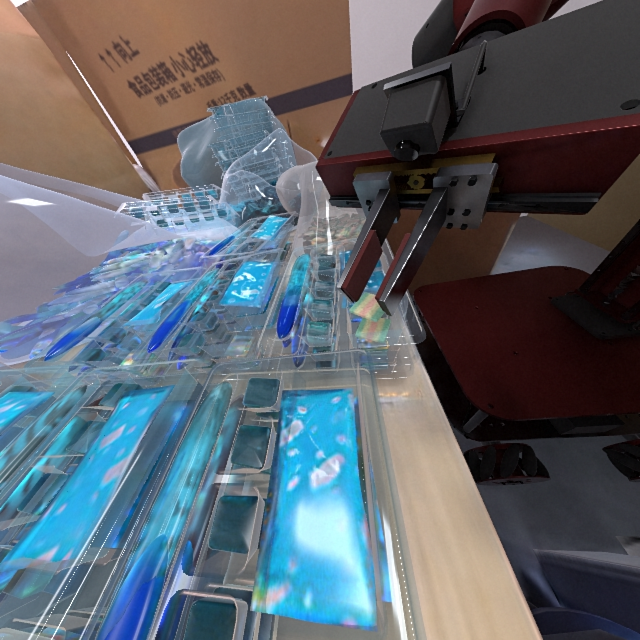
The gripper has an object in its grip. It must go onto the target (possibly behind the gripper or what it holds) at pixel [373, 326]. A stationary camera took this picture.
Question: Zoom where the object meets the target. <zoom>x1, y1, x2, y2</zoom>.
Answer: <zoom>320, 270, 420, 370</zoom>
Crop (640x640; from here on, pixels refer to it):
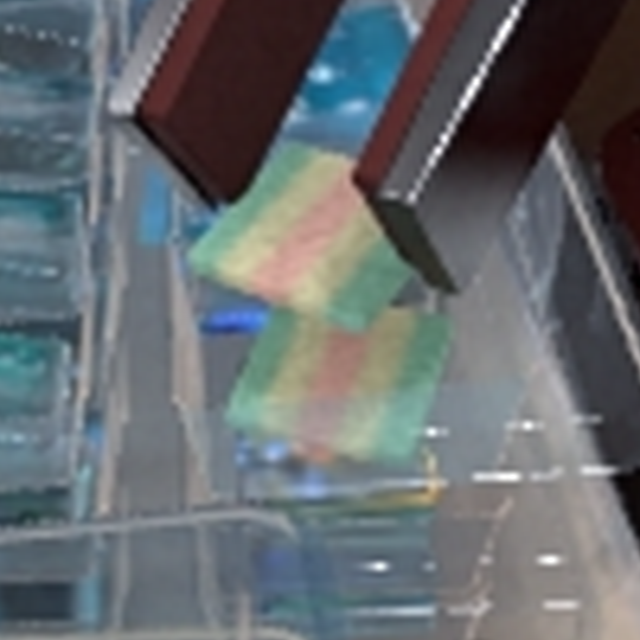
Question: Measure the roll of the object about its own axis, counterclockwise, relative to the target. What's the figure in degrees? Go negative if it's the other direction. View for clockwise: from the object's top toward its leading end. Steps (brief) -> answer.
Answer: Across its leading end, its midline runs from [240, 213] to [415, 272]
Matched to the target, that would run from [230, 227] to [424, 256]
So it's rolled about 14° clockwise
Final answer: -14
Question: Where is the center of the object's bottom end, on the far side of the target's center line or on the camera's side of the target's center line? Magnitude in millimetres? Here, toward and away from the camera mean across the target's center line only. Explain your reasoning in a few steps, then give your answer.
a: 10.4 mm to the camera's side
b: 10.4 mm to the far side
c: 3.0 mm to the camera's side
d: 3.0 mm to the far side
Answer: Leading end at [324, 241], target at [340, 363]
Gap along the axis ≈ 16.0 mm
Pushed straight on, it lands at [326, 344]
Its miss has a component of 19.5 px away from the camera
Scale that way ≈ 6.45 px/mm
Offset = 19.5 / 6.45 = 3.0 mm
Final answer: d
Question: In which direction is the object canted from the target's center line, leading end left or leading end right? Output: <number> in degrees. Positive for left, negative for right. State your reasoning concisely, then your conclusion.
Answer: Leading end at [324, 241]
10 mm back along its center line: [322, 168]
If it were straight, that would be at [322, 168]
The difference has a component of 0.6 px left
At about 10.26 px/mm, that's 0.6 / 10.26 = 0.1 mm
Its top leans asin(0.1 / 10) = 1° that way, so its leading end points right
Final answer: -1
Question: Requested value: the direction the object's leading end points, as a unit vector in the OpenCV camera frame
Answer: [0.20, 0.70, 0.69]
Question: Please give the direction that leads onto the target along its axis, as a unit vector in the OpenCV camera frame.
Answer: [0.19, 0.70, 0.69]
